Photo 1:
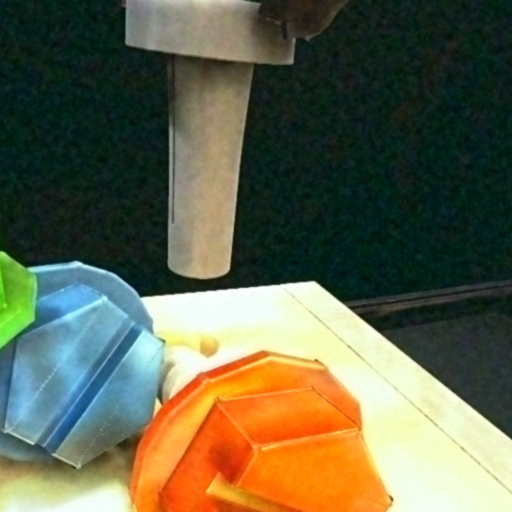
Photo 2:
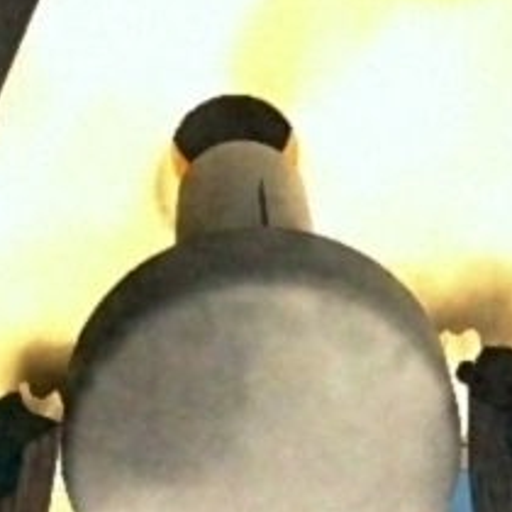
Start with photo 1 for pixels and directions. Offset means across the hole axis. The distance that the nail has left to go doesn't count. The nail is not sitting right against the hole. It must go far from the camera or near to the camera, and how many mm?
Near to the camera, by 1.5 mm.

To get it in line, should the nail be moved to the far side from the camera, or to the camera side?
To the camera side, 1.5 mm.

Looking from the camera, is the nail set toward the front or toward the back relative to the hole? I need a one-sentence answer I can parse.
It is set toward the back.

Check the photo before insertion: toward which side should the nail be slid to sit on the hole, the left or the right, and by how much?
The left, 1.8 mm

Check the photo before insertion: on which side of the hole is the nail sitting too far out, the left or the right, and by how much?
The right, 1.8 mm
